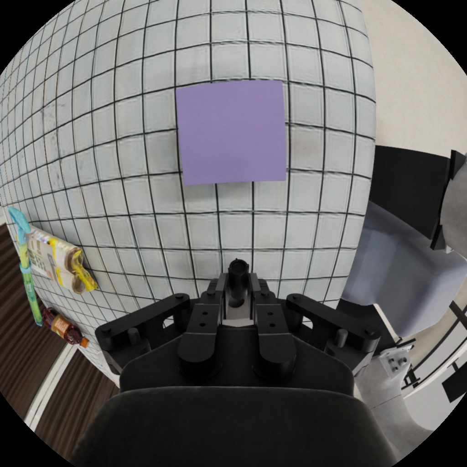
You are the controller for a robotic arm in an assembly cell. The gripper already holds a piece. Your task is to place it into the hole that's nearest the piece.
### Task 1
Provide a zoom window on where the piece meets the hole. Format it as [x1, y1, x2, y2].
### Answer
[180, 250, 280, 350]
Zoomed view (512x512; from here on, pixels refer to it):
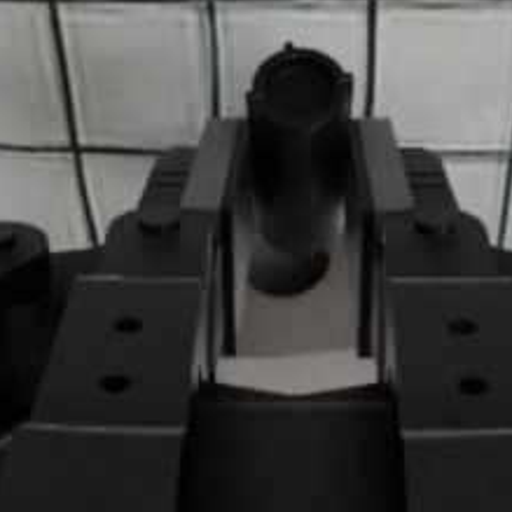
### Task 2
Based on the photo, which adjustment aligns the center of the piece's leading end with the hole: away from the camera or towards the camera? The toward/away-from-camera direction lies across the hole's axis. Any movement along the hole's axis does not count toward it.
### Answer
away
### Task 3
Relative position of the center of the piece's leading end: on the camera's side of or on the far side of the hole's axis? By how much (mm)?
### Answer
camera's side, 2.7 mm
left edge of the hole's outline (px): (236, 260)
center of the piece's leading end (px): (299, 214)
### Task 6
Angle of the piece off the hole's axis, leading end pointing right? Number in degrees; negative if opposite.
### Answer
-4
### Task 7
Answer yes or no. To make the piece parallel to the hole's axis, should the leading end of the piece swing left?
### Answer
no
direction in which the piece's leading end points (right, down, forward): [0.02, 0.68, 0.73]
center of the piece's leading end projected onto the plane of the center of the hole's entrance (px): (306, 261)
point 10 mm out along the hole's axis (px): (279, 232)
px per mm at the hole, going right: 5.1
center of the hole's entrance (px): (283, 252)
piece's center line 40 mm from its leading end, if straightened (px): (281, 96)
